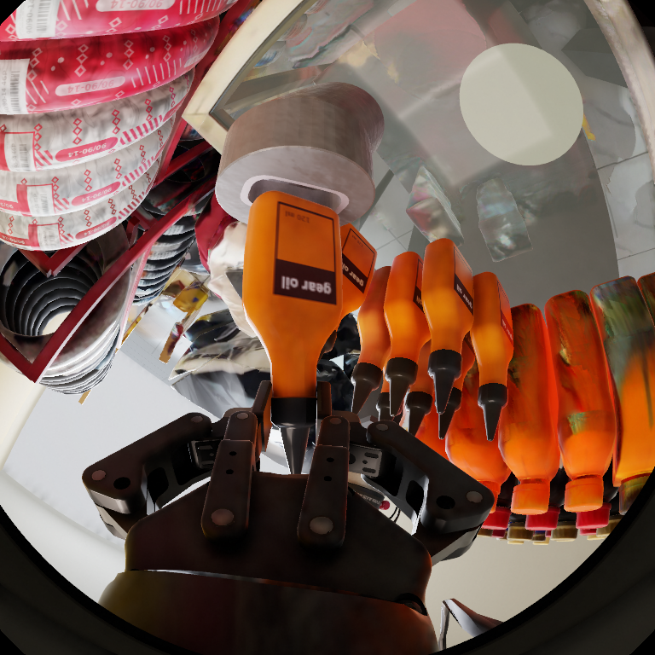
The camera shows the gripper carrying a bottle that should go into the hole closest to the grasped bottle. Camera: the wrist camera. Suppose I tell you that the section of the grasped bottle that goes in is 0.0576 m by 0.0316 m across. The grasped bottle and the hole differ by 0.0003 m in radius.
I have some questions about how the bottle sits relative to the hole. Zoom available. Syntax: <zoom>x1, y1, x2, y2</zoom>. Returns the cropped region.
<zoom>140, 110, 540, 510</zoom>
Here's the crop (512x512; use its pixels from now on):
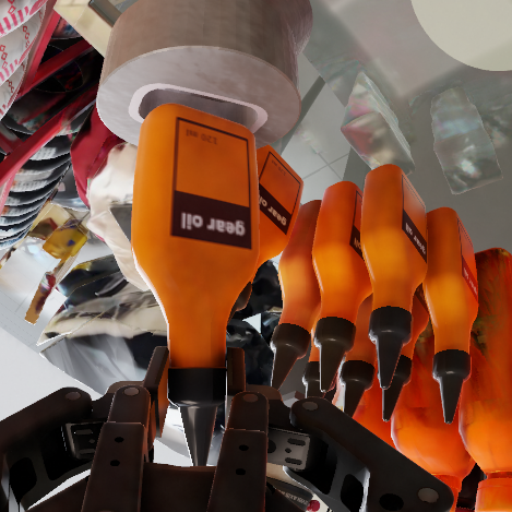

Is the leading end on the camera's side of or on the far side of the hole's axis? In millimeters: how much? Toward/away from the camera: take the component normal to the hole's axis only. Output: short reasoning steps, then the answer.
Leading end at (198, 127), hole at (198, 114)
Gap along the axis ≈ 4.2 mm
Pushed straight in, it lands at (199, 120)
Its miss has a component of 6.6 px away from the camera
Scale that way ≈ 1.04 px/mm
Offset = 6.6 / 1.04 = 6.3 mm
Answer: far side, 6.3 mm

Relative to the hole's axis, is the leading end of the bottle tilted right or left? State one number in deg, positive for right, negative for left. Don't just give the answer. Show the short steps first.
Leading end at (198, 127)
50 mm back along its center line: (196, 218)
If it were straight, that would be at (195, 221)
The difference has a component of 1.1 px right
At about 2.19 px/mm, that's 1.1 / 2.19 = 0.5 mm
Its tail end leans asin(0.5 / 50) = 1° that way, so its leading end points left
Answer: -1

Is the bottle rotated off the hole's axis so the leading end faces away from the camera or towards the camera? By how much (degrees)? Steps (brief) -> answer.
If it were straight, the bottle would be seen about 59° from end-on
It's seen about 55° from end-on
Its tail end leans 59 - 55 = 4° towards the camera, so its leading end points away from the camera
Answer: away, 4 degrees

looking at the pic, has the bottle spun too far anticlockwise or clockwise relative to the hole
clockwise
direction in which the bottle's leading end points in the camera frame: [-0.02, -0.97, 0.23]
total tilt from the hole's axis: 5 degrees
